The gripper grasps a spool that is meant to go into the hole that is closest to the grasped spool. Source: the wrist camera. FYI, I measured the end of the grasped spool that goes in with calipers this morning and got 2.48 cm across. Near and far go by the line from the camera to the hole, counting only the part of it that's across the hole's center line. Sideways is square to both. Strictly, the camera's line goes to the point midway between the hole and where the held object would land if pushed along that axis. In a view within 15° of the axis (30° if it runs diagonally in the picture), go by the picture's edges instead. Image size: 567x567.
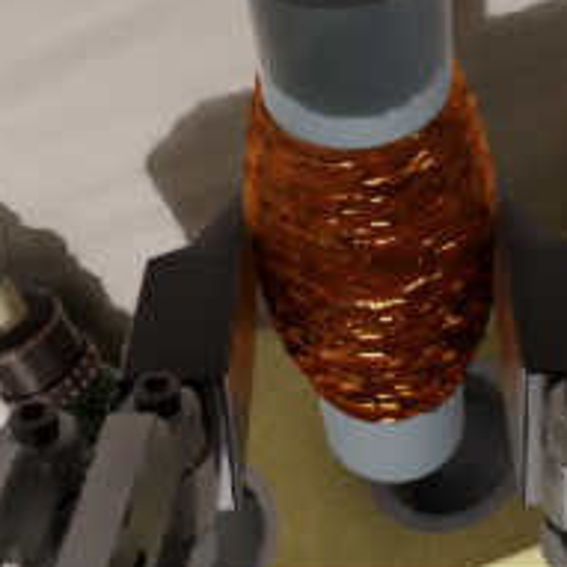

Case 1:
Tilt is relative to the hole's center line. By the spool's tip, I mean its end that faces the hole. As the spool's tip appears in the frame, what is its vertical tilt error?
Tip tilted down

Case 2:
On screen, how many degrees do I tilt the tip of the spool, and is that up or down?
20°, up

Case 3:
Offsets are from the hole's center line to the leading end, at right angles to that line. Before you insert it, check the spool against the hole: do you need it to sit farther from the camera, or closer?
Closer

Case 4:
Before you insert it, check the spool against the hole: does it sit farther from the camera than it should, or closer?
Farther

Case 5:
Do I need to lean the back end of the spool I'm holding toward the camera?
No.

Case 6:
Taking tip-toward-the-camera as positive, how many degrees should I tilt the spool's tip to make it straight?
10 degrees
